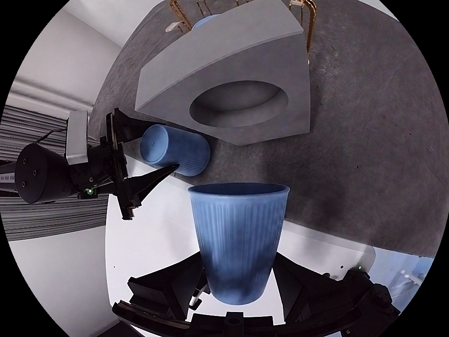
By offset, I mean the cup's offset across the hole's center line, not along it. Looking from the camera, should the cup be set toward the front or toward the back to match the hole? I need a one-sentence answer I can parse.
It should be set toward the front.

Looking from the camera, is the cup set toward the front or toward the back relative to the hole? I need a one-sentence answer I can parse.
It is set toward the back.

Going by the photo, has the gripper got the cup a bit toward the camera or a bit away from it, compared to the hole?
A bit away from the camera, 6 mm.

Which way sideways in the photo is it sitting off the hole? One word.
left

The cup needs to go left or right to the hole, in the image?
Right

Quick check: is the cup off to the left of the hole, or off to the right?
It's off to the left.

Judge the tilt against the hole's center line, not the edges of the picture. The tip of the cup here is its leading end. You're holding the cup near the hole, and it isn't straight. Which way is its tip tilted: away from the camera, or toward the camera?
toward

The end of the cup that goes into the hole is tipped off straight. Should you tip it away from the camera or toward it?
away

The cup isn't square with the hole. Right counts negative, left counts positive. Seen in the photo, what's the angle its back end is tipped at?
6°
